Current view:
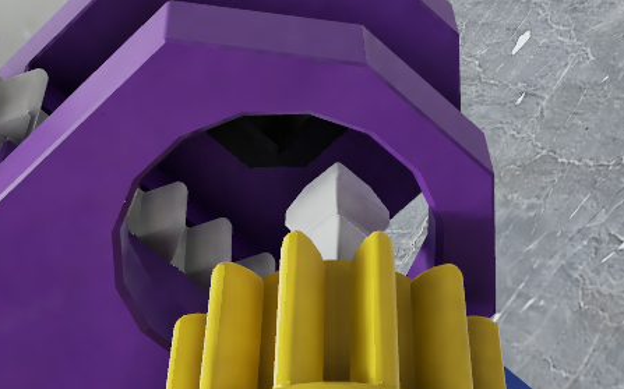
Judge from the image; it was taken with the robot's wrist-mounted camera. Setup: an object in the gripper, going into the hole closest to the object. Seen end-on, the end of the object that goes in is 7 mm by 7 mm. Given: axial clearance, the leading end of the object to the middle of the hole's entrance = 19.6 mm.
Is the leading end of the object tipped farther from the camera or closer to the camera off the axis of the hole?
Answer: closer
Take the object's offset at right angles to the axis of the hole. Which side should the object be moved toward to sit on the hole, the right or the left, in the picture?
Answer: left
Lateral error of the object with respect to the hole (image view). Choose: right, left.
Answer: Right
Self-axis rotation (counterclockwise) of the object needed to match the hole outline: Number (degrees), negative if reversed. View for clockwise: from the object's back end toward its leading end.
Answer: -0.7
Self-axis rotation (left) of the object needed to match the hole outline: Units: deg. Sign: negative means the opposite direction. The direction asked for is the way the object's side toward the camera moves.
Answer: -0.7
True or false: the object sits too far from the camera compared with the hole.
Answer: False
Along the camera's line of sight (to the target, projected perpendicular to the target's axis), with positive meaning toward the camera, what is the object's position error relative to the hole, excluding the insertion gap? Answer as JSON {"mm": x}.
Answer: {"mm": 2}
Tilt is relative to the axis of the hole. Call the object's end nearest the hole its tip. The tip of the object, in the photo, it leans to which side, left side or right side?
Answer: right
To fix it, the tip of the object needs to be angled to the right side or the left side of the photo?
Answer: It needs to be angled to the left side.
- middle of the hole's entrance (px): (276, 104)
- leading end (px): (337, 186)
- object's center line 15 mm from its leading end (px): (337, 293)
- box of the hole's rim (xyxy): [225, 59, 326, 148]
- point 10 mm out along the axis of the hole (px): (277, 153)
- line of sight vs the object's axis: 37.4°
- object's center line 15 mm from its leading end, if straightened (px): (346, 280)
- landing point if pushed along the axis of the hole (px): (329, 87)
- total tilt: 6.2°
